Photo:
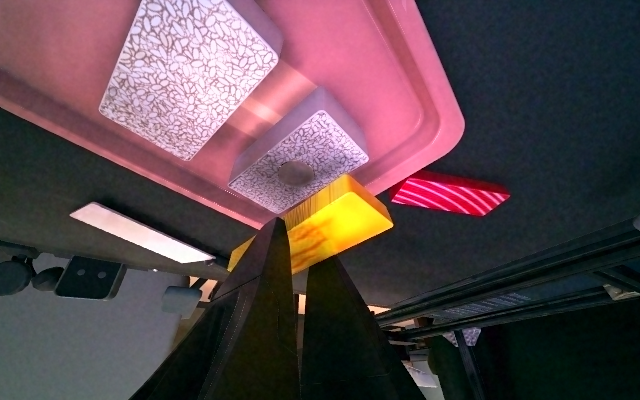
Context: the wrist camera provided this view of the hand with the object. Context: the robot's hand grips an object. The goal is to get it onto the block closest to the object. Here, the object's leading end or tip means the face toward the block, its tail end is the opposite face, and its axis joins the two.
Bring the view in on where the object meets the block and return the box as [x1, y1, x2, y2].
[150, 30, 400, 280]
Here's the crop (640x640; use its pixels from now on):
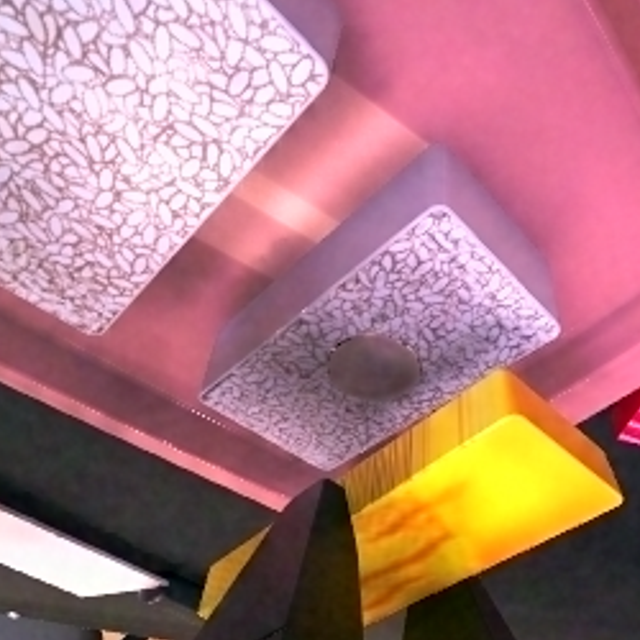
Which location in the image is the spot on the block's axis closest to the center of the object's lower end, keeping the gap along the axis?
[358, 497]
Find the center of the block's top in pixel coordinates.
[369, 370]
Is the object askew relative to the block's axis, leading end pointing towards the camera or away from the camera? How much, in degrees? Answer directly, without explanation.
Away, 5 degrees
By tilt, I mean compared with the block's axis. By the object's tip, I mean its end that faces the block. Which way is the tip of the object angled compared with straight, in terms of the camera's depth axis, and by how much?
Away from the camera, 5°
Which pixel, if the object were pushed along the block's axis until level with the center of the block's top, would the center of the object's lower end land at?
[391, 391]
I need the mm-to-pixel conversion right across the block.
5.0
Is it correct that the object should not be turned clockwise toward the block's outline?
No
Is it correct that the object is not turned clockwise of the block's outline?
Yes
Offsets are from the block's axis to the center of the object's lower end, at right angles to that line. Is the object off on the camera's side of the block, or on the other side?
the other side
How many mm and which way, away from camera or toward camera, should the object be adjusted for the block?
6 mm toward the camera.
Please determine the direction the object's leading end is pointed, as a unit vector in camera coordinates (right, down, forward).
[0.00, -0.73, 0.68]
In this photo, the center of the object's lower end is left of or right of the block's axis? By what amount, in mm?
Right, 5 mm
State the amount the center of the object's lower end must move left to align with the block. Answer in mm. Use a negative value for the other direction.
5
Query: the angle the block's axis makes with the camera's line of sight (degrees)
46 degrees
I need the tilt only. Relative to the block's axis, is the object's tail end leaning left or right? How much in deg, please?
Left, 1 degree
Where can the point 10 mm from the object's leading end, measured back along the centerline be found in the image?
[381, 565]
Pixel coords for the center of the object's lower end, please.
[384, 515]
